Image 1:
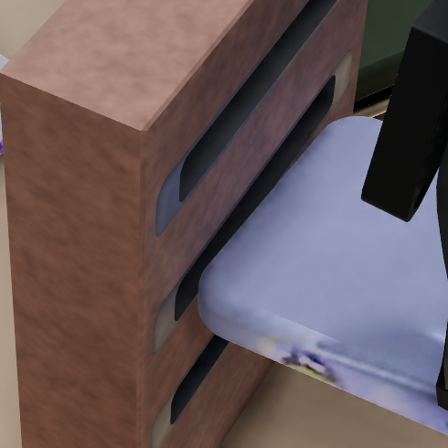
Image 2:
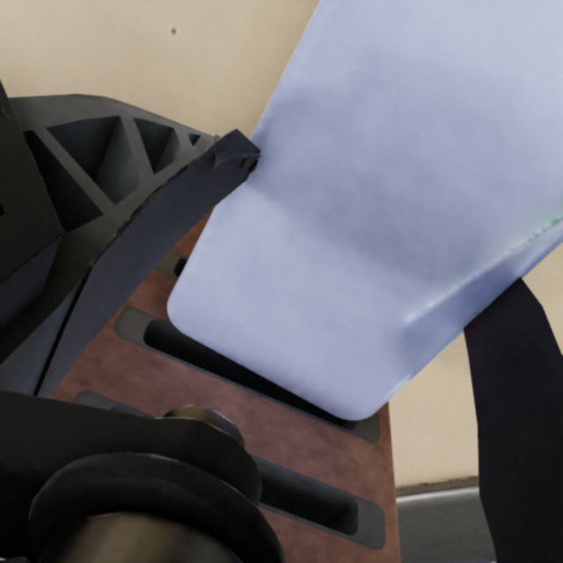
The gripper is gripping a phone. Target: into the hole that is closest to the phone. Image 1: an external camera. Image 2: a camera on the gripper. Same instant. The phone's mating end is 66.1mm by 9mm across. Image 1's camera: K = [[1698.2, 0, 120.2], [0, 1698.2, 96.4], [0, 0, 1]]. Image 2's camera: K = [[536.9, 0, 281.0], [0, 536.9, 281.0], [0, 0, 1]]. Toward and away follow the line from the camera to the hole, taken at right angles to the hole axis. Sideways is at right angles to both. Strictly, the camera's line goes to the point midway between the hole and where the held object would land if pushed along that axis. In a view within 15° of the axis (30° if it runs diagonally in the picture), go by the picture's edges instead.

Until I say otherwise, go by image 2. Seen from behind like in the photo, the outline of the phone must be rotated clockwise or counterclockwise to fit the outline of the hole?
counterclockwise

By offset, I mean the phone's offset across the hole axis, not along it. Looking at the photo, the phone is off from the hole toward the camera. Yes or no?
No

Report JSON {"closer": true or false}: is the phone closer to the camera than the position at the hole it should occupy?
{"closer": false}

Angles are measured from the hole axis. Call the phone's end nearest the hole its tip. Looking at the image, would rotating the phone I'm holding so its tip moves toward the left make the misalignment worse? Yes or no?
Yes

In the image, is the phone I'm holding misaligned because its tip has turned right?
No

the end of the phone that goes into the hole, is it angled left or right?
left

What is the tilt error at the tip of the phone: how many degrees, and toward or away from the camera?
2.7° away from the camera

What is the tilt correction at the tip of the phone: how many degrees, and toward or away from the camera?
2.7° toward the camera
